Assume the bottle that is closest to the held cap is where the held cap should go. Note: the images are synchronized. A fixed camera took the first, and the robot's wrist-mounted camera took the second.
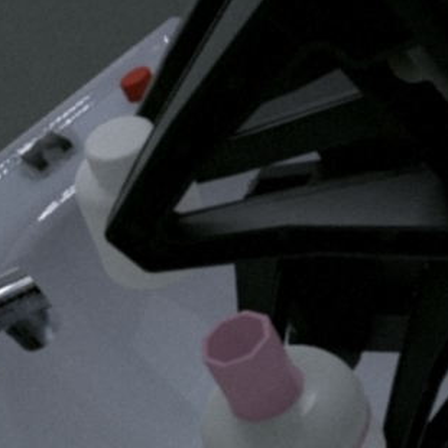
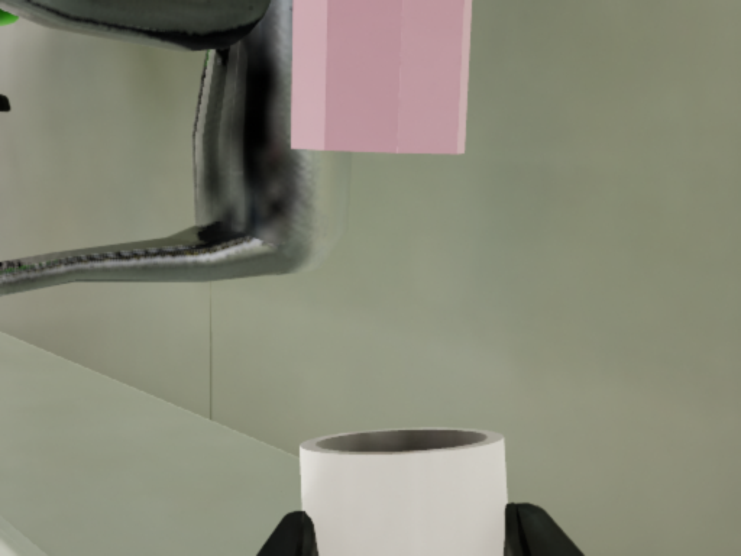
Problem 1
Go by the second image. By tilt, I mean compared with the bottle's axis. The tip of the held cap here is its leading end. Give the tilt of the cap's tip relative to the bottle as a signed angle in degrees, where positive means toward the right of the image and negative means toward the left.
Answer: -5°
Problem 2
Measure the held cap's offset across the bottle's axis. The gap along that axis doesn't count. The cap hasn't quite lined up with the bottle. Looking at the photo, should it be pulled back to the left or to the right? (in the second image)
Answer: It should be pulled back to the left.
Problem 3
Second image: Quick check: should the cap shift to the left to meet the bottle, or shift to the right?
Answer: It should shift to the left.
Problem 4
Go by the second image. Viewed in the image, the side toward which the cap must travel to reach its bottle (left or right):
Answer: Left
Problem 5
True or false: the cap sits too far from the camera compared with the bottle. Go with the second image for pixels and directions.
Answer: True
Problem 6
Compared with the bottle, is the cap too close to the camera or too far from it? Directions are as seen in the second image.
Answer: Too far
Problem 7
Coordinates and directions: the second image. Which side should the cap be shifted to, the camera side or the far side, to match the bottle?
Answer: The camera side, 4.0 mm.
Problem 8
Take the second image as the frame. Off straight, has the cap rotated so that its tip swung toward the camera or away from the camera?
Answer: Away from the camera
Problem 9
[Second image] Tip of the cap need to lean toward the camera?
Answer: Yes
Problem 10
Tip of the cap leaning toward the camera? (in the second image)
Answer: No
